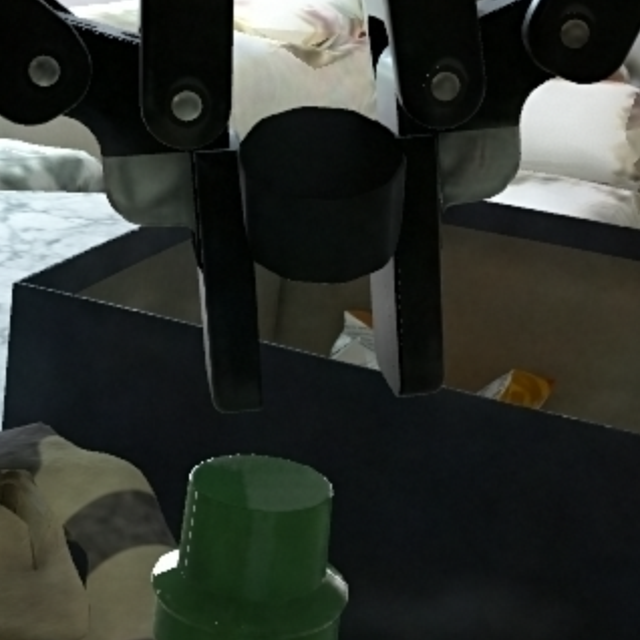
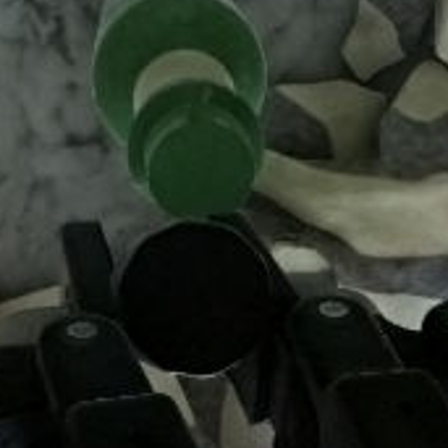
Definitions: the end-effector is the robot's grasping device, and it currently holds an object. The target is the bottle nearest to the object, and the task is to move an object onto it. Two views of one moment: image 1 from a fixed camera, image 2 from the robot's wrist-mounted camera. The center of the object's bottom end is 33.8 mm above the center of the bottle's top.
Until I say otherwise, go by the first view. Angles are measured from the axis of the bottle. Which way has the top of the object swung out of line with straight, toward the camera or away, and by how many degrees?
Toward the camera, 25°
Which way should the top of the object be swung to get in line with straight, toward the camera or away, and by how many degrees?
Away from the camera, 25°
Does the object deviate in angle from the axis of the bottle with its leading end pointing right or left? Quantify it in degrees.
4 degrees right
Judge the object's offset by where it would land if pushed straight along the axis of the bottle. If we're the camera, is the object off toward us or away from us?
away from us
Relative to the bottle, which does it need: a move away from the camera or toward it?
toward
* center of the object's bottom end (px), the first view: [319, 234]
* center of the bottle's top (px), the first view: [261, 481]
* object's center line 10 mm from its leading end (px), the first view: [321, 177]
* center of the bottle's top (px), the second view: [201, 174]
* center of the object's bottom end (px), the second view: [177, 298]
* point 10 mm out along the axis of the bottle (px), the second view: [205, 192]
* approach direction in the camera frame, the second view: [0.11, -0.26, 0.96]
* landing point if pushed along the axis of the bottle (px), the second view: [170, 221]
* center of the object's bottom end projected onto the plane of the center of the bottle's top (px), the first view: [293, 458]
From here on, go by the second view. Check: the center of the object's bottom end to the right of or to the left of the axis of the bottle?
left
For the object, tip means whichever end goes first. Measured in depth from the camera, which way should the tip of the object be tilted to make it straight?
Toward the camera
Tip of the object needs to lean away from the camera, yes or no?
No
